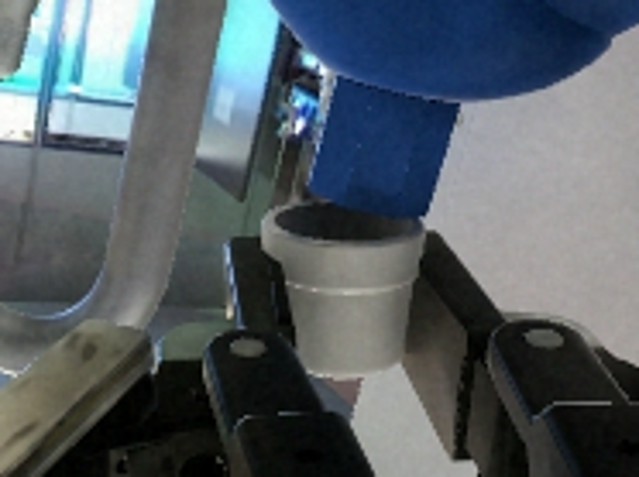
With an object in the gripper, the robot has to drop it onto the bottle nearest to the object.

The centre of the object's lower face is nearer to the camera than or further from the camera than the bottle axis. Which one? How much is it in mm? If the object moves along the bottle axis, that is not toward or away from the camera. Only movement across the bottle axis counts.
Can't tell exactly from this view: probably between 7 mm nearer and 4 mm further. I'd look again from closer, or from another side.
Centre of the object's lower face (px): [342, 221]
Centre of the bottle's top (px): [366, 198]
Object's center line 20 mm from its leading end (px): [336, 336]
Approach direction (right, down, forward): [0.18, -0.93, -0.33]
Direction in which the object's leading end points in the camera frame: [-0.02, -0.95, -0.32]
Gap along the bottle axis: 4 mm
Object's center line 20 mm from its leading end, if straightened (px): [312, 334]
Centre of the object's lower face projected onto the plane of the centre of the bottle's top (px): [348, 198]
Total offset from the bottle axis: 4 mm
